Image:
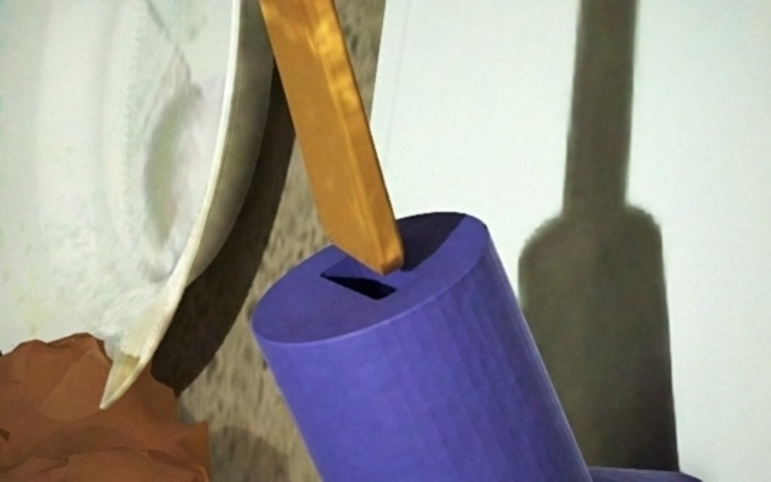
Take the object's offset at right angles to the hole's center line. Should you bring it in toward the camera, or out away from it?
Out away from it
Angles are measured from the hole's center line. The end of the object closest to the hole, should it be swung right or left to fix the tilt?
It should be swung right.
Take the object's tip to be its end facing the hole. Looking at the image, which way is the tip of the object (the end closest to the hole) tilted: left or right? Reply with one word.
left
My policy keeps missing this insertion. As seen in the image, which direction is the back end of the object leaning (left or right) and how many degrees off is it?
Right, 7 degrees
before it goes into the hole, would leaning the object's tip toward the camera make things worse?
no
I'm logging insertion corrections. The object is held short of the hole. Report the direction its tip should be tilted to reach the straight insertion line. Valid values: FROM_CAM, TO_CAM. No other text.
TO_CAM
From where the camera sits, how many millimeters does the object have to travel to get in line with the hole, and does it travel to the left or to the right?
1.4 mm, to the left
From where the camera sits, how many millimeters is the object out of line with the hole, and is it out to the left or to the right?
1.4 mm, to the right
